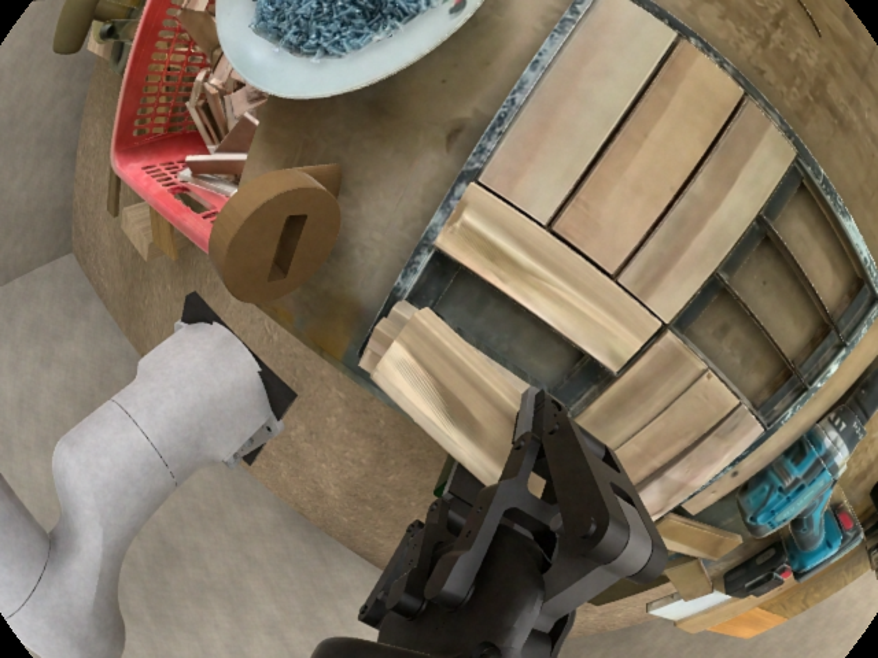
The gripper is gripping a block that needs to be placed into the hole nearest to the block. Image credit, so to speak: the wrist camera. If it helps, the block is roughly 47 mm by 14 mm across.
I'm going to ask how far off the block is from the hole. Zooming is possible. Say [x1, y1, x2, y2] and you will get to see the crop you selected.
[170, 120, 640, 590]
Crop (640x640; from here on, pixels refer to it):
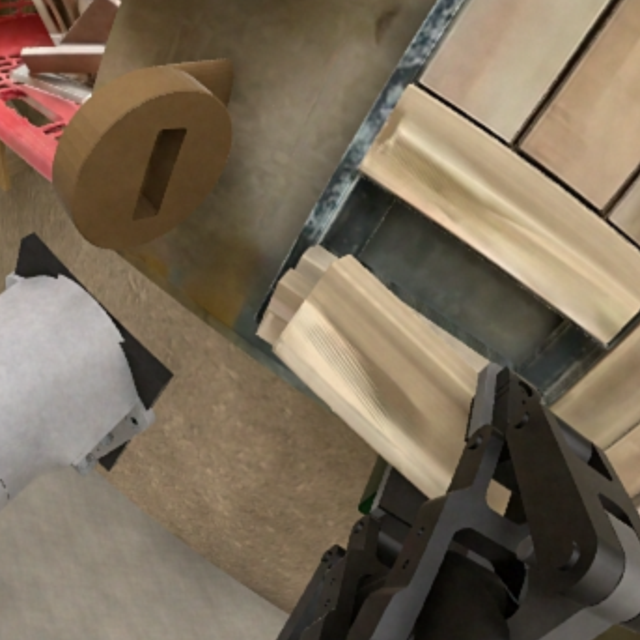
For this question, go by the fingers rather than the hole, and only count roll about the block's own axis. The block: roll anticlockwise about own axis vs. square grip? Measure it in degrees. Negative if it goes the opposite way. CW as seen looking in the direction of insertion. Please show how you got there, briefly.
Across its leading end, its midline runs from (279, 343) to (341, 256)
Square in the fingers, that would run from (280, 343) to (340, 257)
So it's rolled about 2° clockwise
=> -2
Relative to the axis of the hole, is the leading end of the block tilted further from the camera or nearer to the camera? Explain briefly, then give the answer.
If it were straight, the block would be seen about 74° from end-on
It's seen about 78° from end-on
Its rear end leans 78 - 74 = 4° further from the camera, so its leading end points nearer to the camera
=> nearer
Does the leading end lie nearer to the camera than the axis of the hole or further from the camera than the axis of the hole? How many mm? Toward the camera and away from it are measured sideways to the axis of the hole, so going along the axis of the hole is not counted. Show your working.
Leading end at (308, 303), hole at (158, 175)
Gap along the axis ≈ 92.9 mm
Pushed straight in, it lands at (166, 160)
Its miss has a component of 5.0 px nearer to the camera
Scale that way ≈ 1.39 px/mm
Offset = 5.0 / 1.39 = 3.6 mm
=> nearer, 3.6 mm
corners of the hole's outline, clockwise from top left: (159, 129), (188, 127), (157, 215), (131, 221)
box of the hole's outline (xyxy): [131, 127, 188, 221]
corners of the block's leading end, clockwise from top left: (331, 261), (350, 252), (289, 337), (269, 350)
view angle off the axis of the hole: 51°
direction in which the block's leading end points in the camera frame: [-0.72, -0.67, 0.15]
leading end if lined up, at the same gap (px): (296, 319)
